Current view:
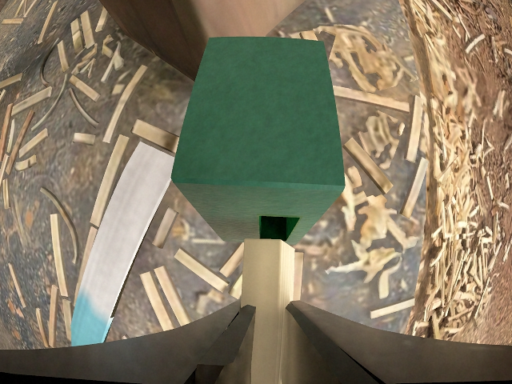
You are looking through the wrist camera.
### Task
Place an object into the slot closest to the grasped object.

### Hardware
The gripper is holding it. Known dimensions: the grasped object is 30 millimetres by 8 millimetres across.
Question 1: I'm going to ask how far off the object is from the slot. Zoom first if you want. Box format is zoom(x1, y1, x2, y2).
zoom(160, 124, 420, 384)
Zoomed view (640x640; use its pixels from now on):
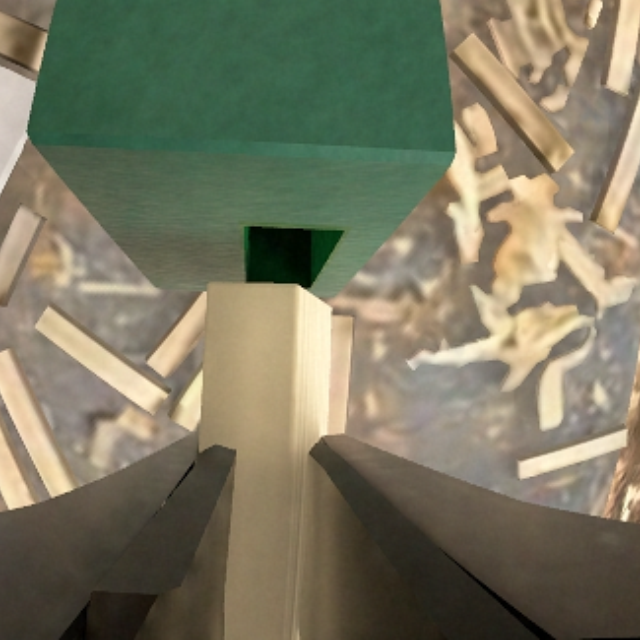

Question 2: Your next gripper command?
Swing the object's back end 4 degrees toward the camera, pivoting on its leading end. Roll it 13 degrees clockwise, as seen from its back end. Then push it straight in.

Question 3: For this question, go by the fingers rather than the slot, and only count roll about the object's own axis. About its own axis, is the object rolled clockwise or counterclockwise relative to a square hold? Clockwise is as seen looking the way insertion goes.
Counterclockwise

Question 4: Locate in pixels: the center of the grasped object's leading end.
(282, 296)

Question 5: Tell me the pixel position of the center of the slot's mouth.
(284, 264)

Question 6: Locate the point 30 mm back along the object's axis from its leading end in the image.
(269, 563)

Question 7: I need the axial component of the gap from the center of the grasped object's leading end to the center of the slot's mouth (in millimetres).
3.6 mm

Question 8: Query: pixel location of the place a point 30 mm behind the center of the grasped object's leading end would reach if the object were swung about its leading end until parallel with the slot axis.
(266, 569)

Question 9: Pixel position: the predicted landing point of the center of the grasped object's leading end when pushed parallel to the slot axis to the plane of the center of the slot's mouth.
(283, 264)

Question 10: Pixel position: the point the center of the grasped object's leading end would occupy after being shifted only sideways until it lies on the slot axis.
(282, 297)
